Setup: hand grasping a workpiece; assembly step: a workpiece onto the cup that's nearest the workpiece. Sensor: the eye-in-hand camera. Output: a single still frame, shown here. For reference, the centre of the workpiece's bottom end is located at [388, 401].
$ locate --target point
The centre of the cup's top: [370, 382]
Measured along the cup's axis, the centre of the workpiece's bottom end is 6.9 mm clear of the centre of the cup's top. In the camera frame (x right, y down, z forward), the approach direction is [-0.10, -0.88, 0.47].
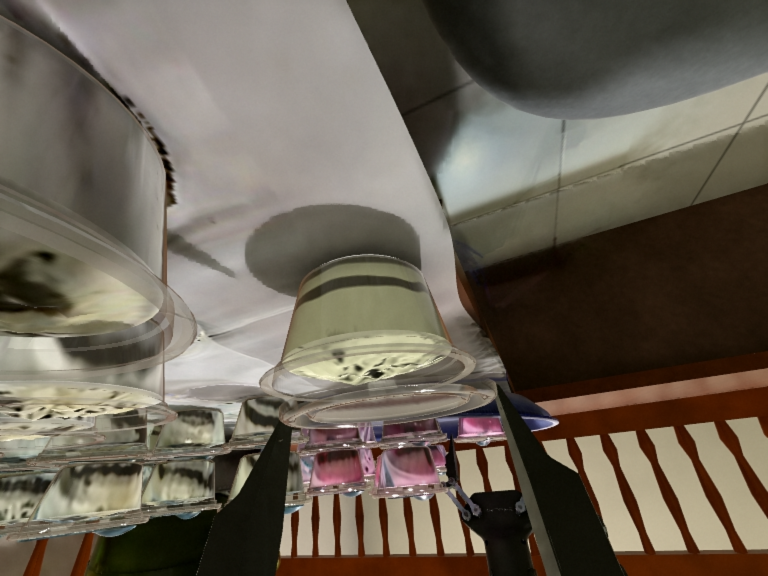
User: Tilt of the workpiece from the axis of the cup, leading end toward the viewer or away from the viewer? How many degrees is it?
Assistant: 1° away
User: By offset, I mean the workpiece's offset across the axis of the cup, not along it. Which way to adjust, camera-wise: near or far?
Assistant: Near.
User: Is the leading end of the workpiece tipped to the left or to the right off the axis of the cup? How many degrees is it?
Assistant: 0°
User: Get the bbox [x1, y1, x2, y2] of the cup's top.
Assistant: [257, 348, 477, 402]
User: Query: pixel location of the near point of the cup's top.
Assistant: [364, 350]
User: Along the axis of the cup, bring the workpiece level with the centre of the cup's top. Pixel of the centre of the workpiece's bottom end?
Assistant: [386, 383]
